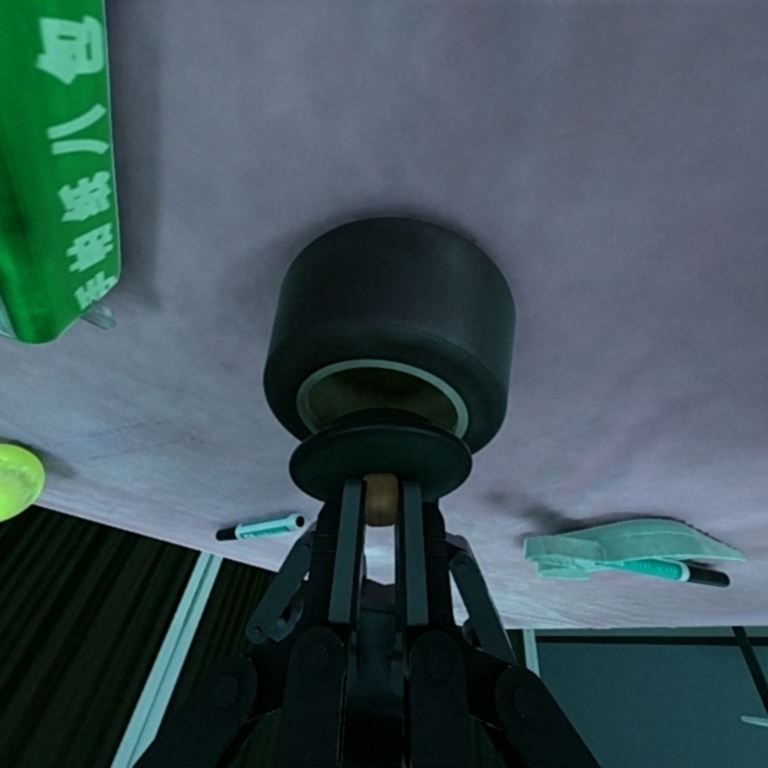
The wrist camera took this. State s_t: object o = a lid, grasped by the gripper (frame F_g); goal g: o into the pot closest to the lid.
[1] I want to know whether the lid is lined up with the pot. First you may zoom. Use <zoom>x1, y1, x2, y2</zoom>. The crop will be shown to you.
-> <zoom>260, 280, 510, 530</zoom>
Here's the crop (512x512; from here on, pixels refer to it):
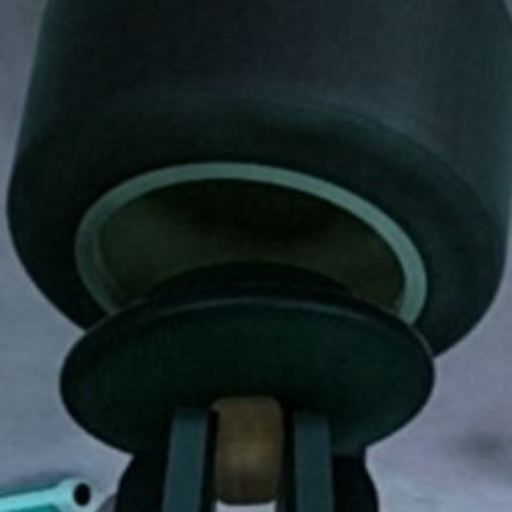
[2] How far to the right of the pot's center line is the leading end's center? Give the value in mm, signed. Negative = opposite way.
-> 1.1
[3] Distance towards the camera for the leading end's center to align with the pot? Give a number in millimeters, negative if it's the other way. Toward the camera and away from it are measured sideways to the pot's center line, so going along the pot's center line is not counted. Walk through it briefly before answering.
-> Leading end at (246, 331), pot at (247, 285)
Gap along the axis ≈ 5.5 mm
Pushed straight in, it lands at (250, 304)
Its miss has a component of 18.9 px further from the camera
Scale that way ≈ 3.13 px/mm
Offset = 18.9 / 3.13 = 6.0 mm
Answer: 6.0
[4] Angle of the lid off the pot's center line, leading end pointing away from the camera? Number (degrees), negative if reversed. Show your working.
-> Leading end at (246, 331)
20 mm back along its center line: (249, 441)
If it were straight, that would be at (230, 440)
The difference has a component of 0.8 px nearer to the camera
At about 2.55 px/mm, that's 0.8 / 2.55 = 0.3 mm
Its tail end leans asin(0.3 / 20) = 1° that way, so its leading end points further from the camera
Answer: 1
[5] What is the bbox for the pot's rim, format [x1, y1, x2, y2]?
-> [93, 179, 406, 363]
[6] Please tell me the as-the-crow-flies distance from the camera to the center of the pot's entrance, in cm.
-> 13.0 cm
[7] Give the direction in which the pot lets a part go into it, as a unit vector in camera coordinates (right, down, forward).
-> [0.12, -0.76, 0.64]
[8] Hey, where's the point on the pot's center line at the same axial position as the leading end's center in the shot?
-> (243, 311)
